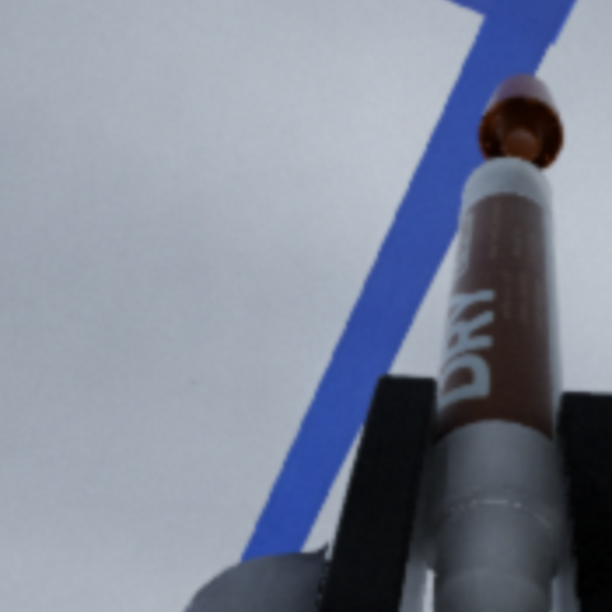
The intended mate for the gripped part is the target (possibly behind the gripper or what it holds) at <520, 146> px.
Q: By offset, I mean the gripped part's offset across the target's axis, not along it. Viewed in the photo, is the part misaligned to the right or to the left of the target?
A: Left

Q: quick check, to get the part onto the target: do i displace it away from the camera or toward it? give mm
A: toward the camera, 3.3 mm
